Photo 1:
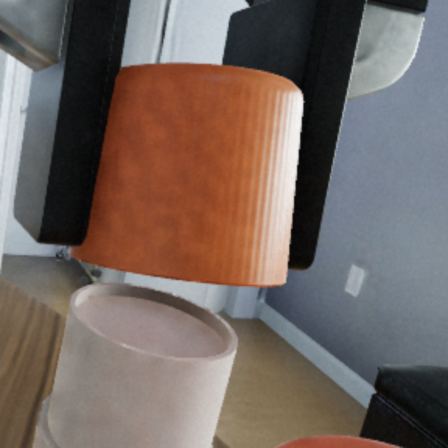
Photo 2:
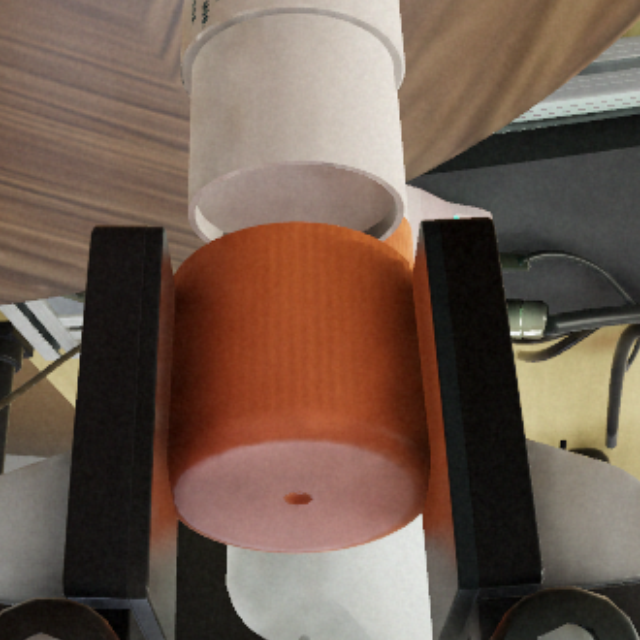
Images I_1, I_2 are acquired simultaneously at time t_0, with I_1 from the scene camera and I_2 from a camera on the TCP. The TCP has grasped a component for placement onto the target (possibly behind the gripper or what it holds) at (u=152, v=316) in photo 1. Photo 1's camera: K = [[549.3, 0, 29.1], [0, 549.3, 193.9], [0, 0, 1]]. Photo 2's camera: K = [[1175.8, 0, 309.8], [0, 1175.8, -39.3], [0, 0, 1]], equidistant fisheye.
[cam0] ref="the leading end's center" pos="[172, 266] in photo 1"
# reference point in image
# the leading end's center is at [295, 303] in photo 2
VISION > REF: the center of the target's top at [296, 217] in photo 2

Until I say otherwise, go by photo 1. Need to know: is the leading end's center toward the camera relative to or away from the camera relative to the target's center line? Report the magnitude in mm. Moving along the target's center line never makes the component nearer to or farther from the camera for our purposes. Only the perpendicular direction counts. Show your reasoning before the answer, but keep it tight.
Photo 1: leading end at [172, 266], target at [152, 316]
Photo 2: leading end at [295, 303], target at [296, 217]
Let g be the gap along the axis, d the offset away from photo 1's camera, and s the offset to the right in photo 1
s ≈ 1.2 mm
In photo 1 it looks 7.1 mm out along the axis: 0.92 g + 0.39 d = 7.1
In photo 2 it looks 9.5 mm out along the axis: 0.88 g - 0.41 d + 0.22 s = 9.5
Solving: g = 9.0 mm, d = -3.1 mm
Final answer: 3.1 mm toward
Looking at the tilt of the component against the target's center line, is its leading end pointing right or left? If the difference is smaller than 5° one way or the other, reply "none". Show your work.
Leading end at [172, 266]
20 mm back along its center line: [188, 119]
If it were straight, that would be at [207, 119]
The difference has a component of 18.5 px left
At about 7.95 px/mm, that's 18.5 / 7.95 = 2.3 mm
Its rear end leans asin(2.3 / 20) = 7° that way, so its leading end points right
Final answer: Right
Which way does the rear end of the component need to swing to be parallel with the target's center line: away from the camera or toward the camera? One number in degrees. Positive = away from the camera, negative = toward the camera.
-12
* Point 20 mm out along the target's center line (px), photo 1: [182, 182]
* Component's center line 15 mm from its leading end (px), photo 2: [297, 418]
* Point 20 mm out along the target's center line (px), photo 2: [300, 387]
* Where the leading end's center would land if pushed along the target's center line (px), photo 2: [293, 230]
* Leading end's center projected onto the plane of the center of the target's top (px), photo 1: [158, 327]
